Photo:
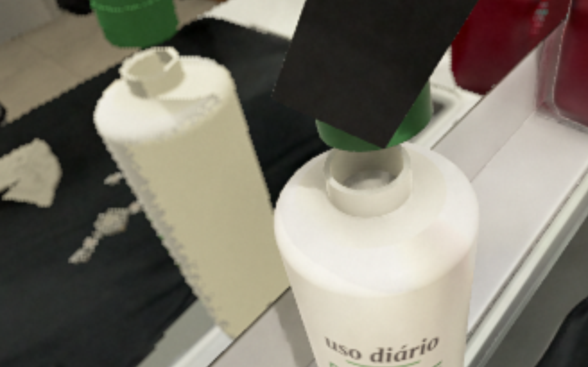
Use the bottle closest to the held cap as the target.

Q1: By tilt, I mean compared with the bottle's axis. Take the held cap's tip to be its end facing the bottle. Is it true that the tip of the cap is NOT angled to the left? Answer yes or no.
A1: yes
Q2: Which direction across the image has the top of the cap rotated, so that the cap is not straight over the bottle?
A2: Left
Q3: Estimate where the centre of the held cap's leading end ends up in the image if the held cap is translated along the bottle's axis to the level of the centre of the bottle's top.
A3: (377, 157)
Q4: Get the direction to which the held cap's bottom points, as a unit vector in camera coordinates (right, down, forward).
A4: [0.26, 0.77, 0.58]
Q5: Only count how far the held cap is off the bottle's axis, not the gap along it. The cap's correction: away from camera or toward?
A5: Toward the camera.
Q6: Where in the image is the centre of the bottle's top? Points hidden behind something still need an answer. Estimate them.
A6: (366, 163)
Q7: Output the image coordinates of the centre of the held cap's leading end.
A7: (374, 119)
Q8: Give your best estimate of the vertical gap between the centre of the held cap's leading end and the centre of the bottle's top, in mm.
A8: 14.5
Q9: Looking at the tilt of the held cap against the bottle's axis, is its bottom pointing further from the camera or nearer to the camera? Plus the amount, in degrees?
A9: 7 degrees nearer
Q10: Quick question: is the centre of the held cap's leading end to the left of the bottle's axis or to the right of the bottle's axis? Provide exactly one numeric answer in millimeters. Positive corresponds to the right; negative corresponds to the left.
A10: 3.6
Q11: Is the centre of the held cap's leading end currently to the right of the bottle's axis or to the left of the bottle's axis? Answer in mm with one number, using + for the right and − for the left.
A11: 3.6
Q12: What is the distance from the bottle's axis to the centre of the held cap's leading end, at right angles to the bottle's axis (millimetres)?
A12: 4.2
